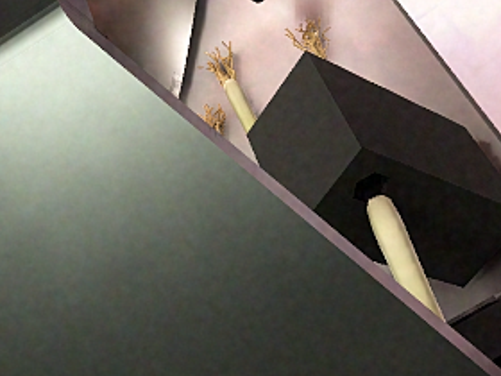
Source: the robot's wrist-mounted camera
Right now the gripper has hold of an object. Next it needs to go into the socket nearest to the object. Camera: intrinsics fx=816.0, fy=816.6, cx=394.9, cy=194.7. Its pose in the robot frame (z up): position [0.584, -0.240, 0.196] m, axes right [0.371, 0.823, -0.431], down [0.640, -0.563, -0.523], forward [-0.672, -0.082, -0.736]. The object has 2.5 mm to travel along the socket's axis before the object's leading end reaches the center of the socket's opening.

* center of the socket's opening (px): (371, 187)
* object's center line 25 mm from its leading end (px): (410, 278)
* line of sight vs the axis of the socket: 46°
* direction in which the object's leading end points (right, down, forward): [-0.31, -0.67, 0.68]
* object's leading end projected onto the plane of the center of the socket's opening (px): (372, 193)
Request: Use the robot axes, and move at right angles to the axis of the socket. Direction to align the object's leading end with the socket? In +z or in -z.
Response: +z
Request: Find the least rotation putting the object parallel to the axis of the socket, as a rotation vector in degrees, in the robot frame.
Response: [0, 1, 4]
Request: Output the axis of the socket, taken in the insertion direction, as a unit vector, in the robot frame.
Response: [-1.00, 0.00, 0.00]
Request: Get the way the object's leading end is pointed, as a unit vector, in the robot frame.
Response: [-1.00, 0.07, -0.02]
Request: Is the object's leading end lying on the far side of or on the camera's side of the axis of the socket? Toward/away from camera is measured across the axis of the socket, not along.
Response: far side
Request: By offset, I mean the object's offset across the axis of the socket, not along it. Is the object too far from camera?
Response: Yes
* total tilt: 4°
